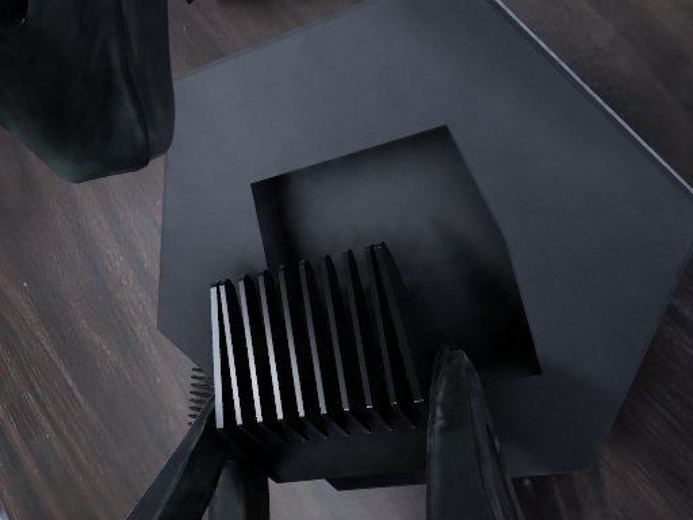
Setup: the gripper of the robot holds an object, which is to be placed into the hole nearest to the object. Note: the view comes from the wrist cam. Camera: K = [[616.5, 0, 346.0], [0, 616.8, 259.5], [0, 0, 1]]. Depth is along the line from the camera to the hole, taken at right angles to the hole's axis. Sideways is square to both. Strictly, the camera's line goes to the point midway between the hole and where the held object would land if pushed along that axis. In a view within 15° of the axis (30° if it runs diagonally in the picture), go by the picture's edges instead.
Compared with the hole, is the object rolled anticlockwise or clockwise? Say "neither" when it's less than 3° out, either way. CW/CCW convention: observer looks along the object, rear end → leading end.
neither
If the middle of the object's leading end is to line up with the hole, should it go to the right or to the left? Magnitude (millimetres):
right, 0.2 mm
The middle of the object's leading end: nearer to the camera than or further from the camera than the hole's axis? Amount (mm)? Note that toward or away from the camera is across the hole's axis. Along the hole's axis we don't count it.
further, 21.5 mm
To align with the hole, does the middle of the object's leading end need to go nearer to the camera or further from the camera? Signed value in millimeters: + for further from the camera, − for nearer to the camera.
-21.5
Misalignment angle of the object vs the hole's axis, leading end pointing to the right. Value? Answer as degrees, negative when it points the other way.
-0.5
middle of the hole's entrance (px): [384, 281]
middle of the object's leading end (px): [338, 365]
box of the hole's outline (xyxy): [231, 116, 543, 407]
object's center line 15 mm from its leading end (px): [317, 403]
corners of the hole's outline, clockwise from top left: [231, 189], [471, 116], [543, 376], [319, 407]
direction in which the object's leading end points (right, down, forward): [0.27, -0.37, 0.89]
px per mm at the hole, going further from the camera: 4.1
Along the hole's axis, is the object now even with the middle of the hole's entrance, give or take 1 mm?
no
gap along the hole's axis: 5.5 mm
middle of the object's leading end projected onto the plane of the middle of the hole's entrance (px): [345, 353]
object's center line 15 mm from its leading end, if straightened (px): [317, 403]
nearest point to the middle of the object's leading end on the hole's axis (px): [379, 292]
